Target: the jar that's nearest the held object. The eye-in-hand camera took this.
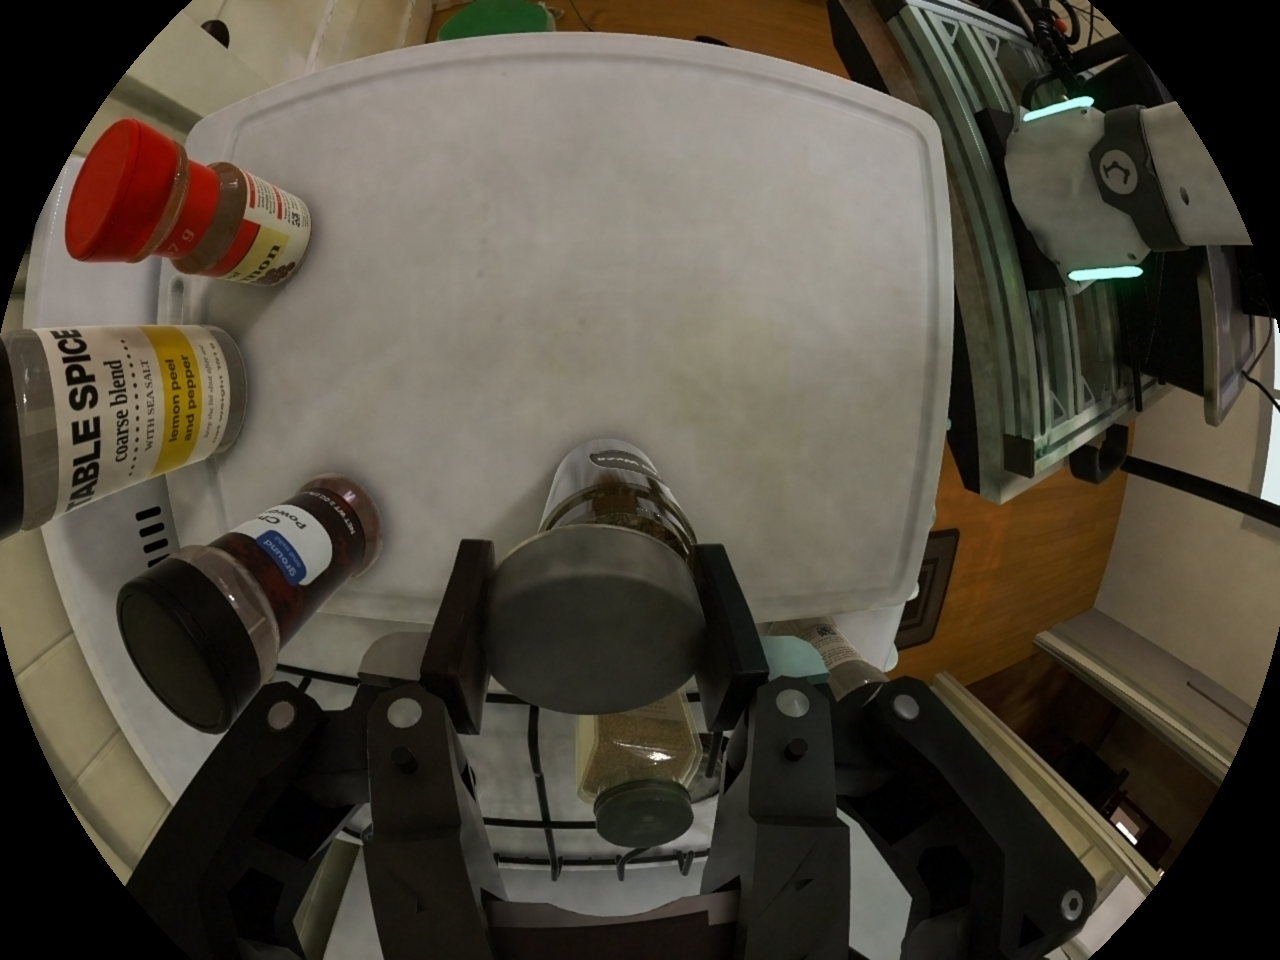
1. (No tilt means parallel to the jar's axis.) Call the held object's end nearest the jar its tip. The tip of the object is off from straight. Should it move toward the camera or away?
away
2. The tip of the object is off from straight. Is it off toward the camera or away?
toward
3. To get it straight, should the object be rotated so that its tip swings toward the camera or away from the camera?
Away from the camera
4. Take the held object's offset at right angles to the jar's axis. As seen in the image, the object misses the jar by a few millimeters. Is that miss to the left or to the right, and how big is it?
To the left, 6.6 mm
